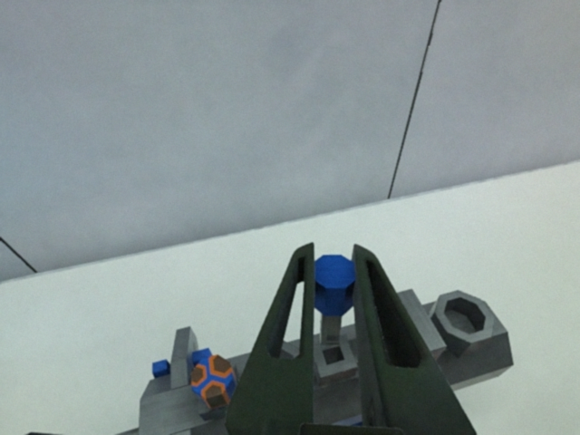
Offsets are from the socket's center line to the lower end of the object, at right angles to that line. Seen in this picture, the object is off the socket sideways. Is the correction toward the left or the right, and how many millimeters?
Toward the right, 3 mm
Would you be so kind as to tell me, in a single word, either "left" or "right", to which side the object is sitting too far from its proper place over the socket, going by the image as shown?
left
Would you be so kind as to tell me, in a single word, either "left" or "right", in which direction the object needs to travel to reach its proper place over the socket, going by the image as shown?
right
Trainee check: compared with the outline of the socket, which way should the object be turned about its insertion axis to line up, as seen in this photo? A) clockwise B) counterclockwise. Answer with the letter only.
B
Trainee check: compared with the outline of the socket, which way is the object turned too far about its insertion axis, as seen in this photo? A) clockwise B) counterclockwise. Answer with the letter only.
A
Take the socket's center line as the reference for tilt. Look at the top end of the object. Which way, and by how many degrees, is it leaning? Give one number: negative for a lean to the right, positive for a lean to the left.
+3°
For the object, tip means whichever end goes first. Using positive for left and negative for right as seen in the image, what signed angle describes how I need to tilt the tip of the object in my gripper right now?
3°
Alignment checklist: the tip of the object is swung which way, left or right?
right
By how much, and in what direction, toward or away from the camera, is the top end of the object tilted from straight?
10° away from the camera
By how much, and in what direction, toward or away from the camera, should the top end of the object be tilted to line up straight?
10° toward the camera
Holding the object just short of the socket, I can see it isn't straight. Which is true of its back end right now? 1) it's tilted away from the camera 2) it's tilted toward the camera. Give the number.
1
